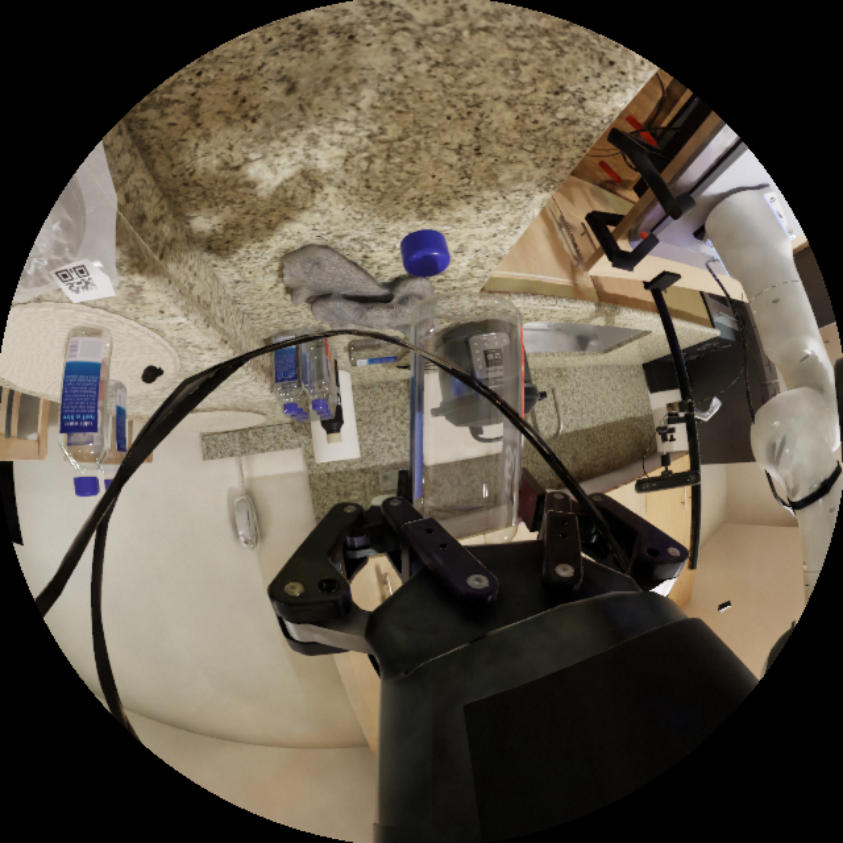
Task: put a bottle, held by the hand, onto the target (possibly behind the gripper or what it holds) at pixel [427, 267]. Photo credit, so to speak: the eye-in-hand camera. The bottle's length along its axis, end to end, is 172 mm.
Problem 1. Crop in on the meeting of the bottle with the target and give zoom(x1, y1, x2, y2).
zoom(290, 230, 590, 530)
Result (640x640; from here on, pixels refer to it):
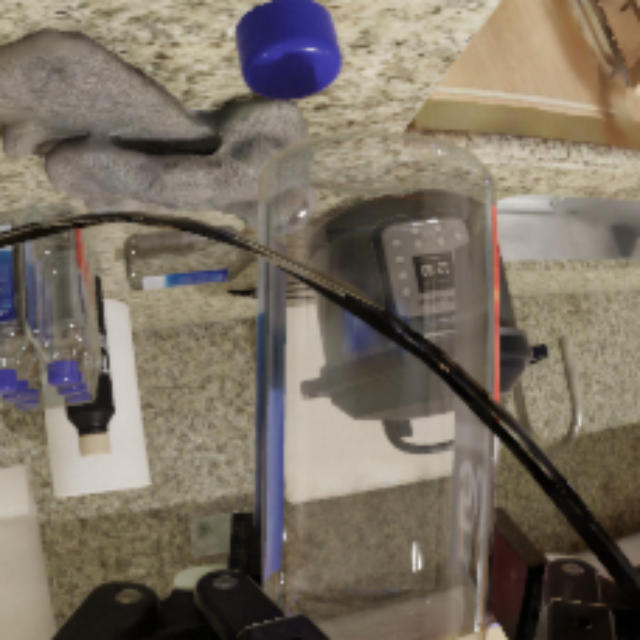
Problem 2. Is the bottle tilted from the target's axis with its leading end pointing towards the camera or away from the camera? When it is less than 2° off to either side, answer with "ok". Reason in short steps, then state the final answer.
If it were straight, the bottle would be seen about 64° from end-on
It's seen about 69° from end-on
Its tail end leans 69 - 64 = 5° away from the camera, so its leading end points towards the camera
So: towards
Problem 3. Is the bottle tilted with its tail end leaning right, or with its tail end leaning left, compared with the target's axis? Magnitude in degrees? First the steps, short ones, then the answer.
Leading end at (373, 164)
50 mm back along its center line: (375, 343)
If it were straight, that would be at (410, 338)
The difference has a component of 35.0 px left
At about 3.8 px/mm, that's 35.0 / 3.8 = 9.2 mm
Its tail end leans asin(9.2 / 50) = 11° that way, so its leading end points right
So: left, 11°
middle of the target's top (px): (294, 78)
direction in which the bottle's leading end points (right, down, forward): [0.01, -1.00, -0.02]
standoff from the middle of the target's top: 34.0 mm
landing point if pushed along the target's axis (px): (350, 67)
